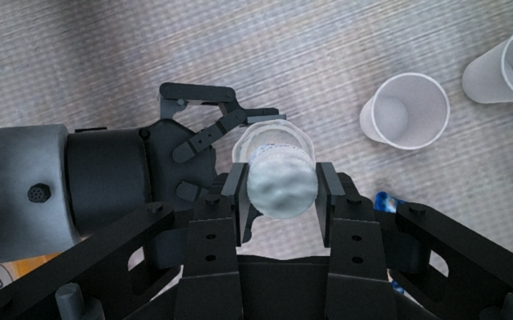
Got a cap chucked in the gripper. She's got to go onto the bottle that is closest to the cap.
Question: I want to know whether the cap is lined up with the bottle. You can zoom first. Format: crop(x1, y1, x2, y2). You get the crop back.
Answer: crop(240, 120, 350, 230)
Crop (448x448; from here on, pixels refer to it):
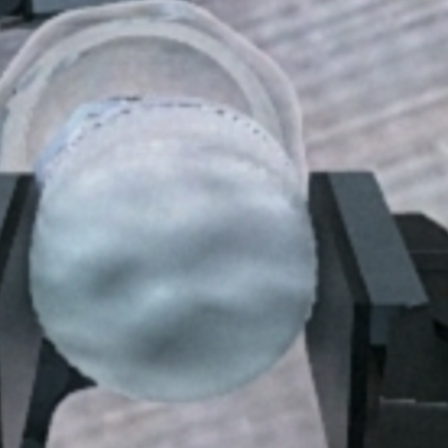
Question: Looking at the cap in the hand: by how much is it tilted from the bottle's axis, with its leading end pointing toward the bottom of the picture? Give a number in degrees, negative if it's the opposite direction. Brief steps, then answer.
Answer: Leading end at [171, 220]
10 mm back along its center line: [172, 255]
If it were straight, that would be at [172, 226]
The difference has a component of 29.1 px toward the bottom of the picture
At about 8.93 px/mm, that's 29.1 / 8.93 = 3.3 mm
Its tail end leans asin(3.3 / 10) = 19° that way, so its leading end points toward the top of the picture
Answer: -19
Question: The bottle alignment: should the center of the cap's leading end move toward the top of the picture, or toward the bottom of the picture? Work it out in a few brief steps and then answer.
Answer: Leading end at [171, 220], bottle at [131, 196]
Gap along the axis ≈ 8.2 mm
Pushed straight on, it lands at [171, 215]
Its miss has a component of 18.9 px toward the bottom of the picture
Scale that way ≈ 8.01 px/mm
Offset = 18.9 / 8.01 = 2.4 mm
Answer: up
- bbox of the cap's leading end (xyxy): [40, 94, 304, 337]
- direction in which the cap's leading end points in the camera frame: [0.07, -0.36, 0.93]
